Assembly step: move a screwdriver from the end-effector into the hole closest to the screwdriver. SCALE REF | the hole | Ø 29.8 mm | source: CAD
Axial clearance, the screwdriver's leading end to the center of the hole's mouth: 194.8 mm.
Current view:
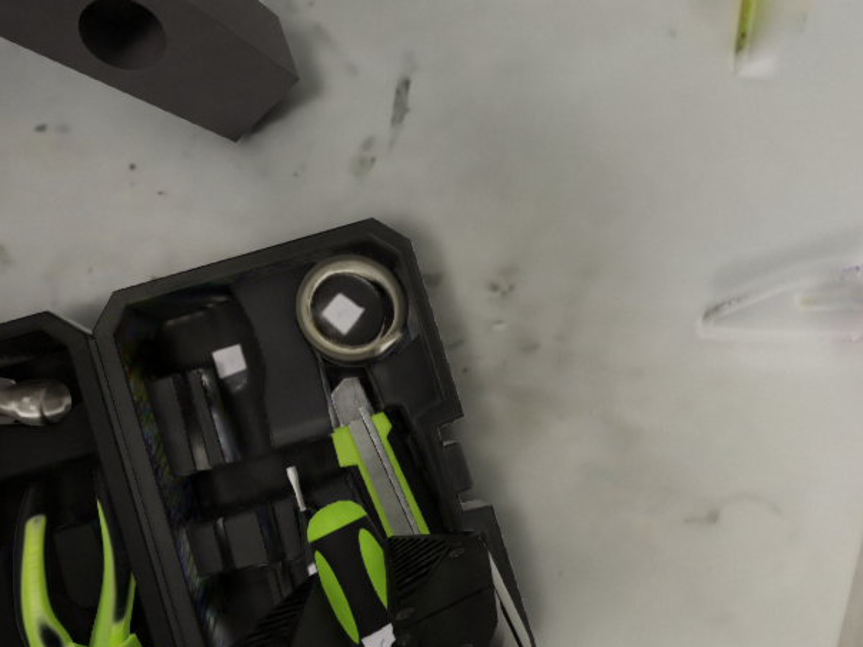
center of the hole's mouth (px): [124, 36]
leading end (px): [328, 505]
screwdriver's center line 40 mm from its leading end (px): [372, 606]
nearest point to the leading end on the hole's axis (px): [287, 519]
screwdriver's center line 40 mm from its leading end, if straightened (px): [362, 605]
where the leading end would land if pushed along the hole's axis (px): [166, 27]
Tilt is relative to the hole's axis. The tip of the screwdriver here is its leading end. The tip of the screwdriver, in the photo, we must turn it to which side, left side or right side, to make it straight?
right
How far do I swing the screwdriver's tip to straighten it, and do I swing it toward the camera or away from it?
10°, toward the camera
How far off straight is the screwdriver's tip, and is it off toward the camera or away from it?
10°, away from the camera
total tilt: 11°
